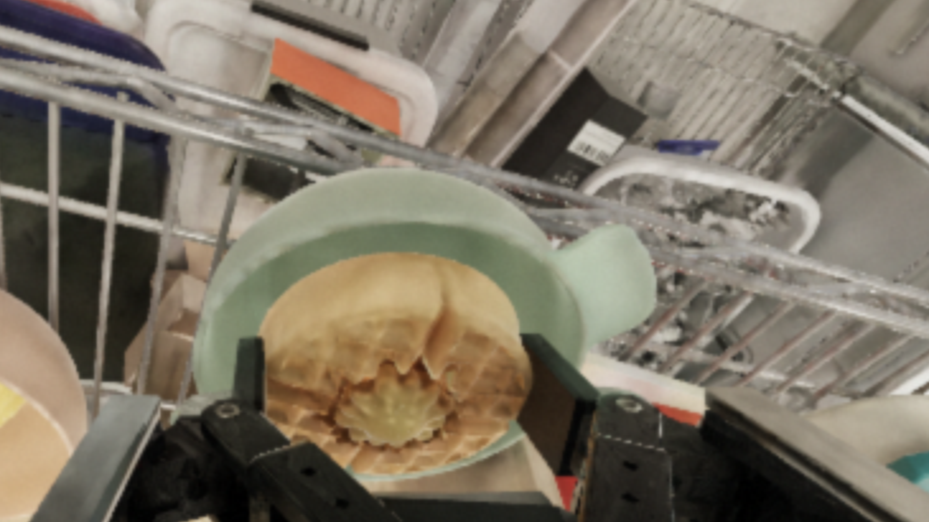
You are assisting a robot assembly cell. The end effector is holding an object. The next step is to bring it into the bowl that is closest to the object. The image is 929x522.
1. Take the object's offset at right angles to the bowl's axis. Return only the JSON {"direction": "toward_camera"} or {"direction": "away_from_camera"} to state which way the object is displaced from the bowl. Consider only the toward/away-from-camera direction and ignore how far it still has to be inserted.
{"direction": "toward_camera"}
